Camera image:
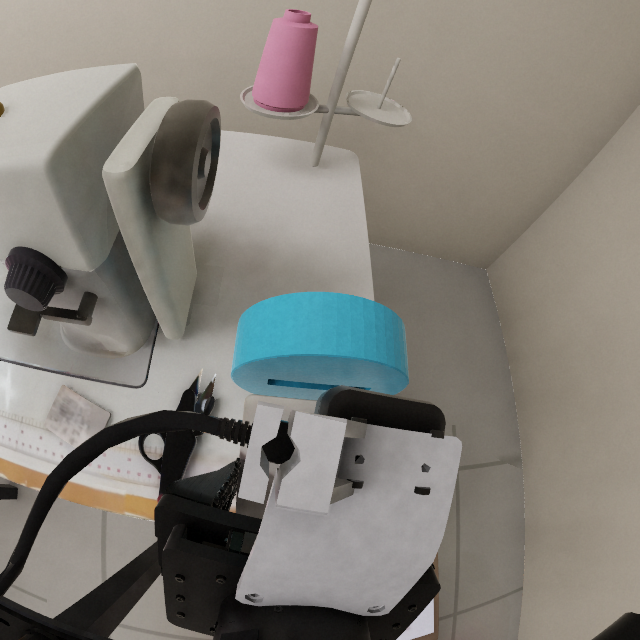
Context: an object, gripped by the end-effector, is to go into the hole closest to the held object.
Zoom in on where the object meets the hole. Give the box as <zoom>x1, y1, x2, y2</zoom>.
<zoom>150, 240, 440, 530</zoom>
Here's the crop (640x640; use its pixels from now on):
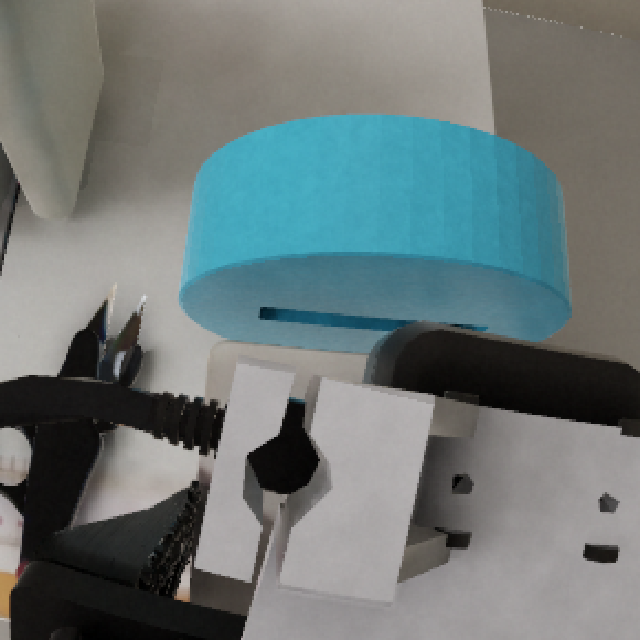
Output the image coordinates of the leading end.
[336, 351]
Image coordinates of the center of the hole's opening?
[374, 324]
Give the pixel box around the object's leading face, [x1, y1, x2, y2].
[215, 337, 459, 361]
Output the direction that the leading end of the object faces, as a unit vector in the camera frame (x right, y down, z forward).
[0.07, -0.95, 0.30]
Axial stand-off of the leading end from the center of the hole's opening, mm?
13.7 mm
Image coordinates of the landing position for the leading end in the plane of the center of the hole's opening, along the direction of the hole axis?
[338, 305]
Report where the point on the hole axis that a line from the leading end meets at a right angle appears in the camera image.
[372, 366]
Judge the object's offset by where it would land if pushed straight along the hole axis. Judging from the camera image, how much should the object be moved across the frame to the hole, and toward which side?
10.8 mm toward the right
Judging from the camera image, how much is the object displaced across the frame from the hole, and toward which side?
10.8 mm toward the left
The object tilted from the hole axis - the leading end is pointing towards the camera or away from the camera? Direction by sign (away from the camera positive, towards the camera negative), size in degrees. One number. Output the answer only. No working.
-10
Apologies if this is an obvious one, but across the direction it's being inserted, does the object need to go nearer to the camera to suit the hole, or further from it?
further
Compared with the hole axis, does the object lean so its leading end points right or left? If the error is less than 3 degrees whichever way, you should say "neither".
neither
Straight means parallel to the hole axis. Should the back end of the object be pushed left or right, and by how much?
Right, 2°
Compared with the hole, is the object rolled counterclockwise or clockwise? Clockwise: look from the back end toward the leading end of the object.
counterclockwise
